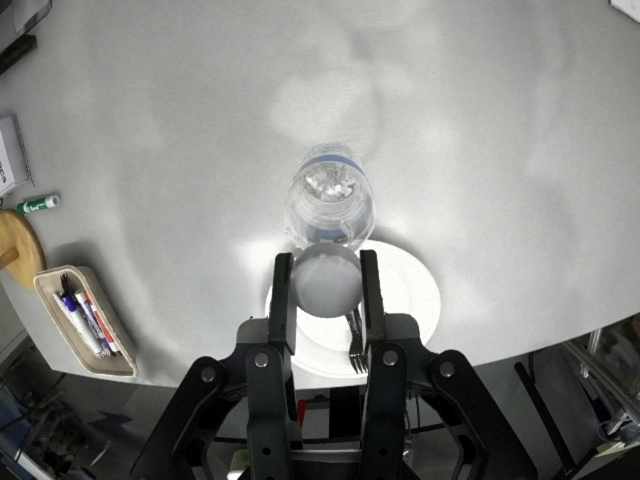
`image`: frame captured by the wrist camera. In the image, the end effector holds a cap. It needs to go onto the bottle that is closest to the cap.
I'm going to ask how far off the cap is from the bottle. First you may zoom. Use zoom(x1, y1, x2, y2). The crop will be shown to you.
zoom(250, 160, 410, 320)
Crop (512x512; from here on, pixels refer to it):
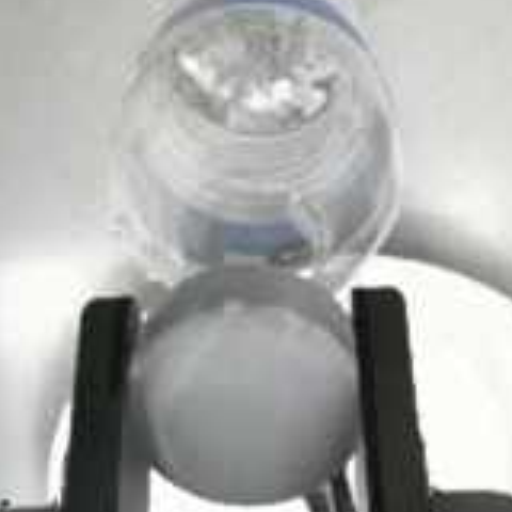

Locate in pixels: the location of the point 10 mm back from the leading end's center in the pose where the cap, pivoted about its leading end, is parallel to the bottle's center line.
x=247, y=405

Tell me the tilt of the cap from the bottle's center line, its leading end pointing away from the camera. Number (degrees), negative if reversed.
-1

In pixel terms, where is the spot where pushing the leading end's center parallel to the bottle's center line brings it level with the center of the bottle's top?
x=252, y=260

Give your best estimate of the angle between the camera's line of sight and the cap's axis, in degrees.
31°

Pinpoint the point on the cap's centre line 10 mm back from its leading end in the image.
x=246, y=405

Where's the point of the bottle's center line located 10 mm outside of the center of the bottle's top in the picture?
x=251, y=297

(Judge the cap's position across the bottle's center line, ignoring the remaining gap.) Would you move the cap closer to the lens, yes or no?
No

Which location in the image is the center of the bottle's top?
x=252, y=269

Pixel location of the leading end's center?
x=248, y=363

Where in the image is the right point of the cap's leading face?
x=363, y=367
